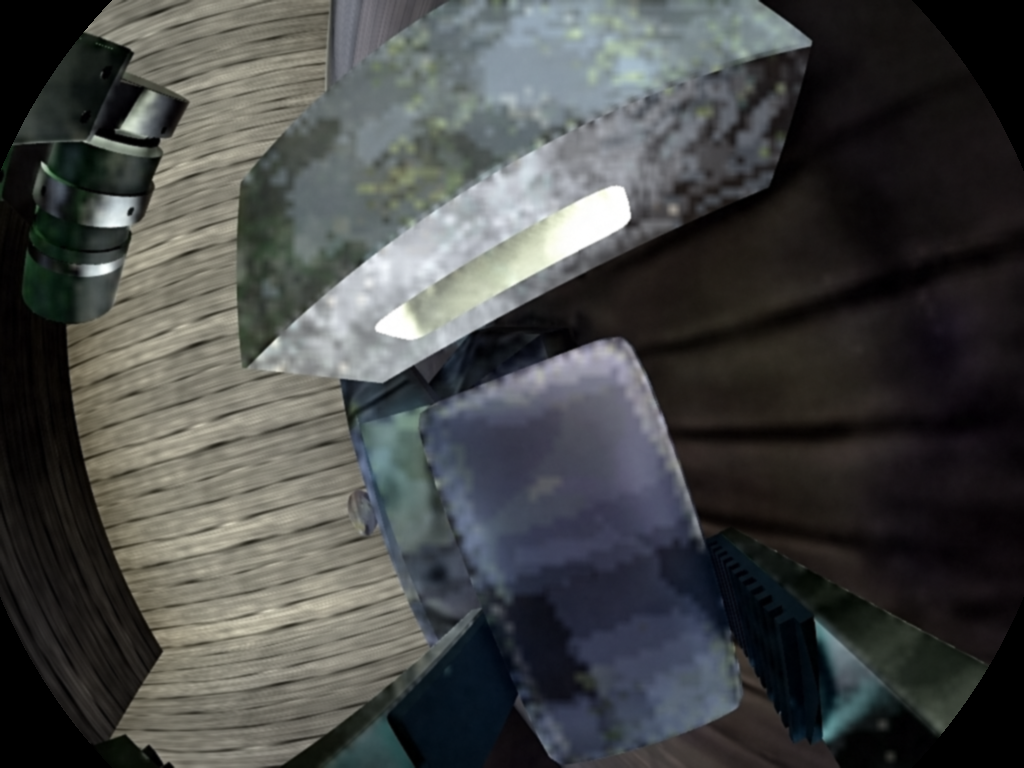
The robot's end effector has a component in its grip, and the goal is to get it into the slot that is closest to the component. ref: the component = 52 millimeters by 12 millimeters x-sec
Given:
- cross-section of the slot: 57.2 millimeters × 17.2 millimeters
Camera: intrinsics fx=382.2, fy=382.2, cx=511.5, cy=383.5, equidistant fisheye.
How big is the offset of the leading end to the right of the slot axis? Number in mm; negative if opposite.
-4.1
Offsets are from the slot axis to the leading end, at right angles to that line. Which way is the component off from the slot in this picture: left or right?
left
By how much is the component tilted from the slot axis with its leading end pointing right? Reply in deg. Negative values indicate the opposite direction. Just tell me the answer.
1
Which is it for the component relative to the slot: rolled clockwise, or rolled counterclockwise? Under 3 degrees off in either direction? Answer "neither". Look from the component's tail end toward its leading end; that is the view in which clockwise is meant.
clockwise
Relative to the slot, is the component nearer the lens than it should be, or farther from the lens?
Farther
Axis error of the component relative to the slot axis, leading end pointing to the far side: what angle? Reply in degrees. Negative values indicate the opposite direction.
0
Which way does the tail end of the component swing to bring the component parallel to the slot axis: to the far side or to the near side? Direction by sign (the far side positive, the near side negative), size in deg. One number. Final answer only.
0
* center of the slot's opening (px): [499, 271]
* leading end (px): [520, 375]
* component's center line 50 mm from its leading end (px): [595, 581]
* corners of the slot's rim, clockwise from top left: [366, 329], [622, 178], [633, 223], [415, 342]
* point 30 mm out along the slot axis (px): [557, 412]
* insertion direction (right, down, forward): [-0.35, -0.91, 0.21]
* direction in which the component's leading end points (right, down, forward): [-0.33, -0.92, 0.22]
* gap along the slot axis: 17.3 mm
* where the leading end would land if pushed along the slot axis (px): [494, 310]
